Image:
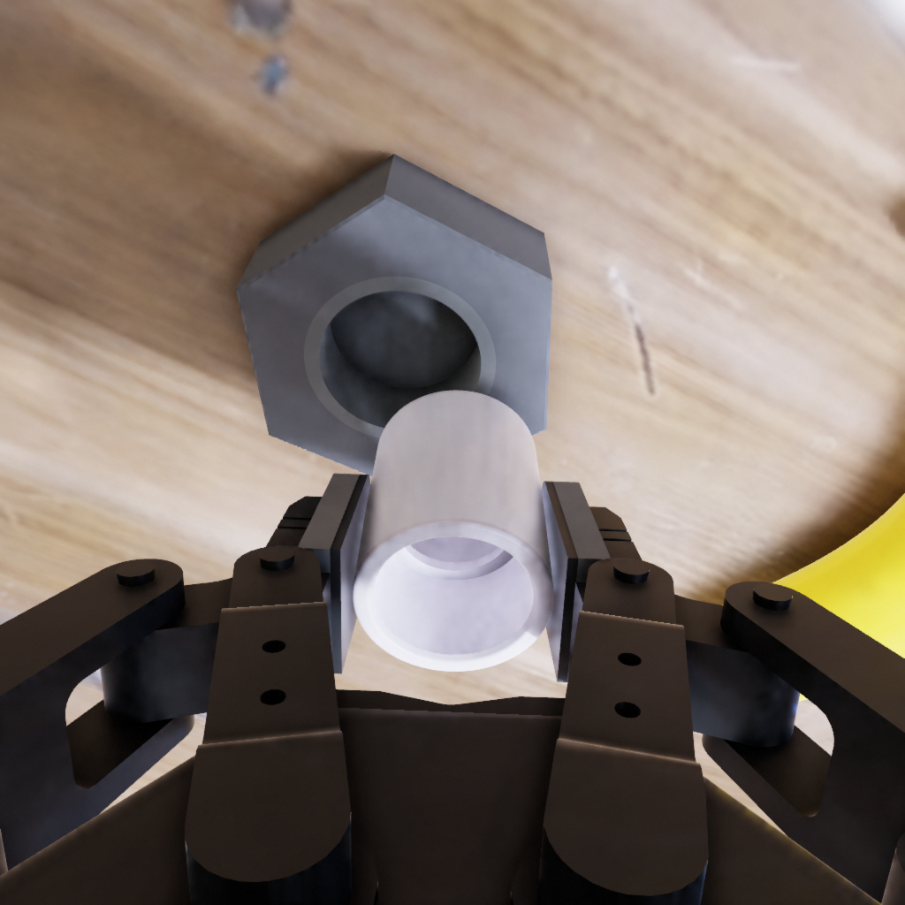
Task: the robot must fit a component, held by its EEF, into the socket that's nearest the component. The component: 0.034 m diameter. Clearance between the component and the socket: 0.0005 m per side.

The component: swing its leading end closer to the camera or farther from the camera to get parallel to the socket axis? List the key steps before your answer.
If it were straight, the component would be seen about 38° from end-on
It's seen about 33° from end-on
Its rear end leans 38 - 33 = 5° closer to the camera, so its leading end points farther from the camera
So: Closer

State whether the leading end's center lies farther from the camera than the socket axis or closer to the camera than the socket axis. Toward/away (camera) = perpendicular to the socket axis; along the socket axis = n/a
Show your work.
Leading end at (456, 459), socket at (400, 364)
Gap along the axis ≈ 14.0 mm
Pushed straight in, it lands at (457, 420)
Its miss has a component of 51.2 px farther from the camera
Scale that way ≈ 3.76 px/mm
Offset = 51.2 / 3.76 = 13.6 mm
So: Farther
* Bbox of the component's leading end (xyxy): [377, 389, 535, 521]
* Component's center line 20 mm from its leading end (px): (455, 516)
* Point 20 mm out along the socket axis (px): (392, 418)
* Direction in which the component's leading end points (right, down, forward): [0.02, -0.54, 0.84]
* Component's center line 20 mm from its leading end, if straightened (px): (454, 523)
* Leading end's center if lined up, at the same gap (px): (395, 401)
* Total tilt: 5°
